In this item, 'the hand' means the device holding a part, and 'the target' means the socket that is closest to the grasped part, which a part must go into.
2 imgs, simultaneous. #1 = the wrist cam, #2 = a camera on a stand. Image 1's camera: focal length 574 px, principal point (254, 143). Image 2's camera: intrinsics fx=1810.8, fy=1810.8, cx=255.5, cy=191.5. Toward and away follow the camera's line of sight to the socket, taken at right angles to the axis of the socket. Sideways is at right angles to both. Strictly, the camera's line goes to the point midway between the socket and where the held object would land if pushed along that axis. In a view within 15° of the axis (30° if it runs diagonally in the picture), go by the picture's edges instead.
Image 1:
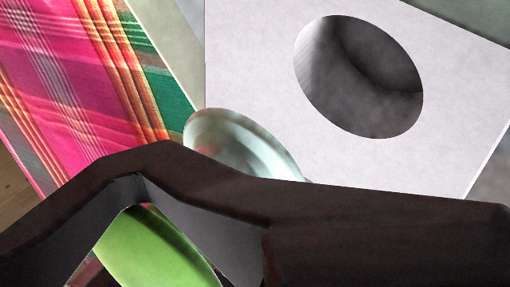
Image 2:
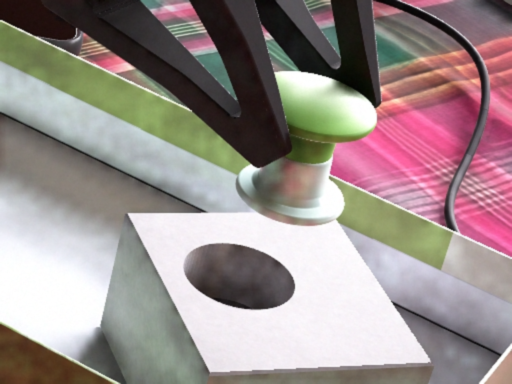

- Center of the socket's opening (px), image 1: (354, 80)
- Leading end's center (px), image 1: (246, 166)
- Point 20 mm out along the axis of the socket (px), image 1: (307, 132)
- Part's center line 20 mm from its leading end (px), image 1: (184, 232)
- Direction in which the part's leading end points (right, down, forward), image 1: [0.57, -0.60, 0.55]
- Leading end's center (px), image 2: (289, 196)
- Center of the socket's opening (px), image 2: (239, 275)
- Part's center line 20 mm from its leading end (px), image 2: (305, 135)
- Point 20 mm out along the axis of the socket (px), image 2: (254, 218)
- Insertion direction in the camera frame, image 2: [-0.22, 0.84, 0.50]
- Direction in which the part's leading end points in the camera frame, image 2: [-0.21, 0.84, 0.50]
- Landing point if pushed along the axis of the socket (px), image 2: (263, 289)
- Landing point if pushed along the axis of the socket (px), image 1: (324, 83)

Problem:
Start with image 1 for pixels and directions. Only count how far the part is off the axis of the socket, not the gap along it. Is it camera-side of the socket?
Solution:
No.

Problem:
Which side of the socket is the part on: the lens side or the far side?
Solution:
the far side

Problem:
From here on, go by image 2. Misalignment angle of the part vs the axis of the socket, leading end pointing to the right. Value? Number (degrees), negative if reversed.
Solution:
0

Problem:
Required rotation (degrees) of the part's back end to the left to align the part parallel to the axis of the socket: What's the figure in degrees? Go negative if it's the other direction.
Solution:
0
